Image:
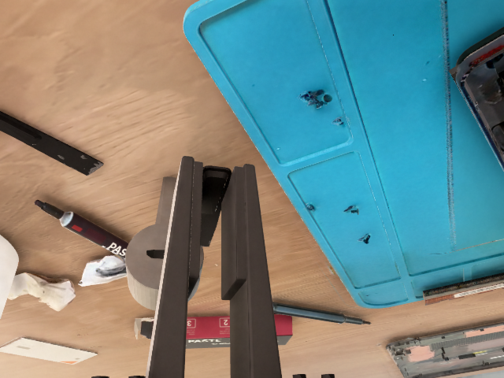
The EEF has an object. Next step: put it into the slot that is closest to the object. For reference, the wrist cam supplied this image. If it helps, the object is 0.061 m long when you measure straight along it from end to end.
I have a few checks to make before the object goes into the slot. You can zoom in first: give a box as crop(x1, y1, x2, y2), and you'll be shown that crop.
crop(100, 160, 250, 310)
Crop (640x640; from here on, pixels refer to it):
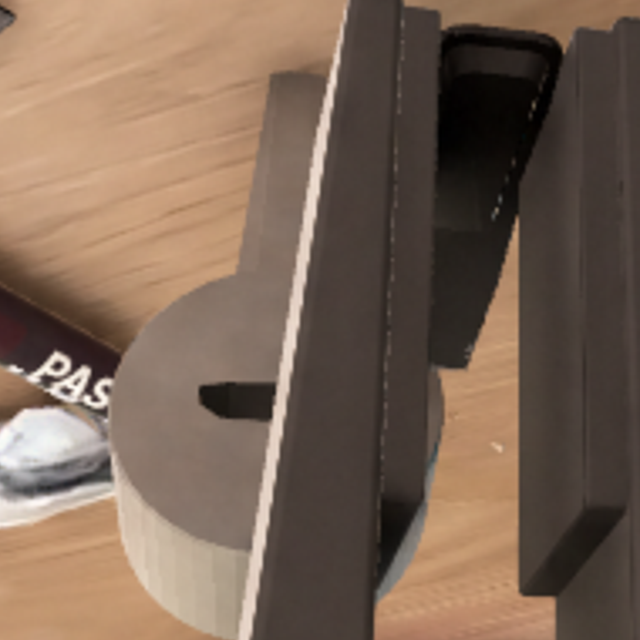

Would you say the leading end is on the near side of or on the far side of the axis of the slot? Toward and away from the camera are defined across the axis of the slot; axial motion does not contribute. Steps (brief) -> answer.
Leading end at (394,370), slot at (279,402)
Gap along the axis ≈ 13.3 mm
Pushed straight in, it lands at (386,429)
Its miss has a component of 21.2 px to the near side
Scale that way ≈ 7.77 px/mm
Offset = 21.2 / 7.77 = 2.7 mm
Final answer: Near side

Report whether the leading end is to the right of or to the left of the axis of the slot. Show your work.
Leading end at (394,370), slot at (279,402)
Gap along the axis ≈ 13.3 mm
Pushed straight in, it lands at (386,429)
Its miss has a component of 109.1 px right
Scale that way ≈ 8.91 px/mm
Offset = 109.1 / 8.91 = 12.2 mm
Final answer: Right

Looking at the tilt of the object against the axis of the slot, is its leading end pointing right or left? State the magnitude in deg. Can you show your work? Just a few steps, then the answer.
Leading end at (394,370)
50 mm back along its center line: (482,115)
If it were straight, that would be at (435,74)
The difference has a component of 49.2 px right
At about 11.78 px/mm, that's 49.2 / 11.78 = 4.2 mm
Its back end leans asin(4.2 / 50) = 5° that way, so its leading end points left
Final answer: Left, 5°

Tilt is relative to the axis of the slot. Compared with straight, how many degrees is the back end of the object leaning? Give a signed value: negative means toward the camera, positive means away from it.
-4°

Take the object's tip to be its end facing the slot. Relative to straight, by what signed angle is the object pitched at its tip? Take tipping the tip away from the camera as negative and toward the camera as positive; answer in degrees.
-4°

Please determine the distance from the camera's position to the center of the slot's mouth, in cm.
20.0 cm

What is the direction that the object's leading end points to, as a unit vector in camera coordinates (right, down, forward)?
[-0.27, 0.55, 0.79]

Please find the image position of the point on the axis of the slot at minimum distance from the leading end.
(281,341)

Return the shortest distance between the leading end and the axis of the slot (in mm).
12.6 mm
